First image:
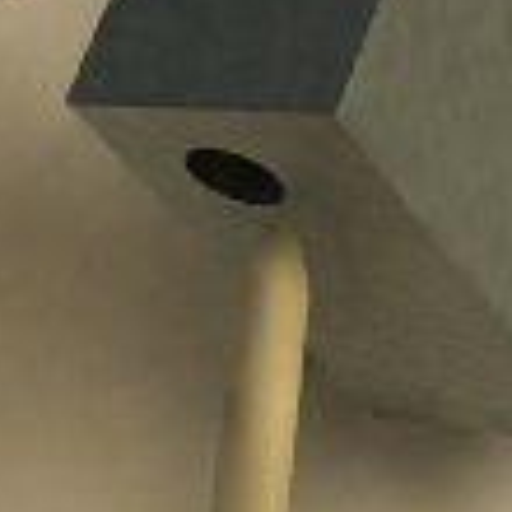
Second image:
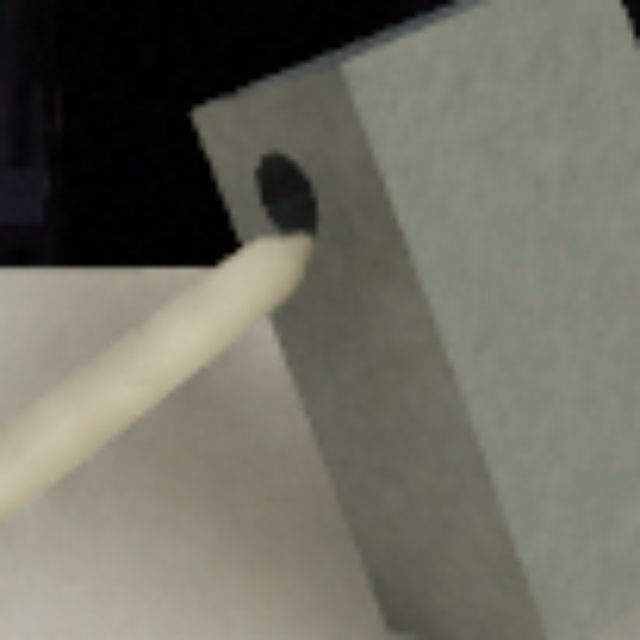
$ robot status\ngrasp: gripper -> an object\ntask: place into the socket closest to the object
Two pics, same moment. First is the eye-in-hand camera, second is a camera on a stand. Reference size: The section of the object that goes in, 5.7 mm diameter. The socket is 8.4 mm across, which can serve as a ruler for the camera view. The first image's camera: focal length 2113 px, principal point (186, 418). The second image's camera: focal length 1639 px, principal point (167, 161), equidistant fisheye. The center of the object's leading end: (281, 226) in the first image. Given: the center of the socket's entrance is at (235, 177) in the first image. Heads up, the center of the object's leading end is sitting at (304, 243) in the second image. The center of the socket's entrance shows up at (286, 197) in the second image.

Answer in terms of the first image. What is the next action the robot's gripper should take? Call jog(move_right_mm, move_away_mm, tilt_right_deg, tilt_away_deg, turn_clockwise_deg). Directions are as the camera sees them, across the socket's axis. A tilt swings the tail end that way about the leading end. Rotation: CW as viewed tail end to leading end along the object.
jog(-4.7, -1.2, -14, 2, 0)

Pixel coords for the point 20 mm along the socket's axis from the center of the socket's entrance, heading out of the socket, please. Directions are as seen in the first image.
(143, 405)

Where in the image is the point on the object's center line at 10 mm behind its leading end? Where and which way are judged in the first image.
(267, 345)

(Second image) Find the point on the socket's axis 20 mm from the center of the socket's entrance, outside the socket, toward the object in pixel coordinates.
(99, 282)

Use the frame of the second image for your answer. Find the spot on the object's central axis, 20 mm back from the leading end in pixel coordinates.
(154, 357)

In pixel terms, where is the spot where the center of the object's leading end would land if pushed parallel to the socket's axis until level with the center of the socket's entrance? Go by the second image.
(320, 235)

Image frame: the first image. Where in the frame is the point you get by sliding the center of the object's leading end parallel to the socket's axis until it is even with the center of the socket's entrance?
(289, 205)
